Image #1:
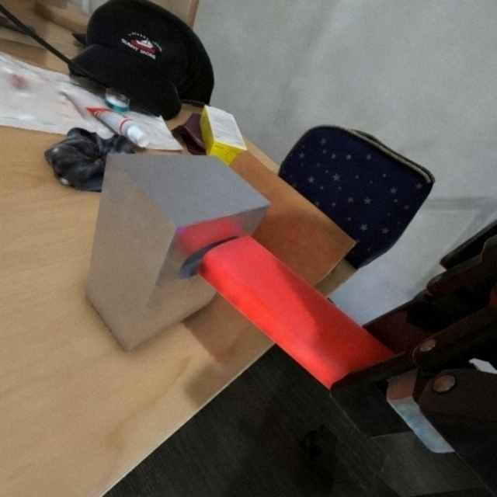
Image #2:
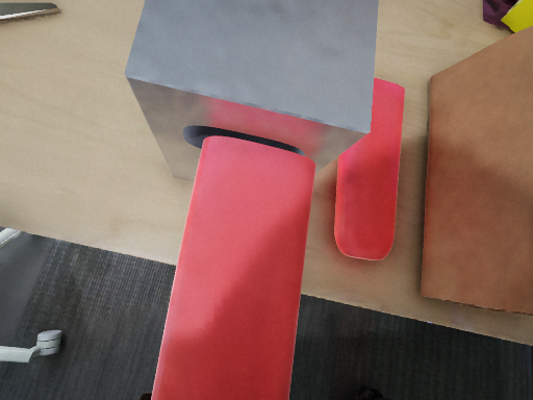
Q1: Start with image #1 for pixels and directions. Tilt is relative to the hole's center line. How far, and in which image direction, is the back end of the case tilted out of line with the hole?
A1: 5° to the right
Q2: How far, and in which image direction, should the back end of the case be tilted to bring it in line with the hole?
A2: 5° to the left
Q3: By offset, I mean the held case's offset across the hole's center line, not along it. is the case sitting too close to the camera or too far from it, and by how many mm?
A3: too far from the camera, 2.2 mm
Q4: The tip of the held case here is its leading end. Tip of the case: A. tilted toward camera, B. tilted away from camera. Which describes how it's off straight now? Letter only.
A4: B
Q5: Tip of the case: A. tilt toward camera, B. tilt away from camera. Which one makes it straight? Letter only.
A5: A
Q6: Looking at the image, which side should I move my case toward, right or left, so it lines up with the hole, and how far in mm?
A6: Left, 6.5 mm
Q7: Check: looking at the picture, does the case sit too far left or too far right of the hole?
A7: Too far right
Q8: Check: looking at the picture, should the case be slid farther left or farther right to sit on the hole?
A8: Farther left
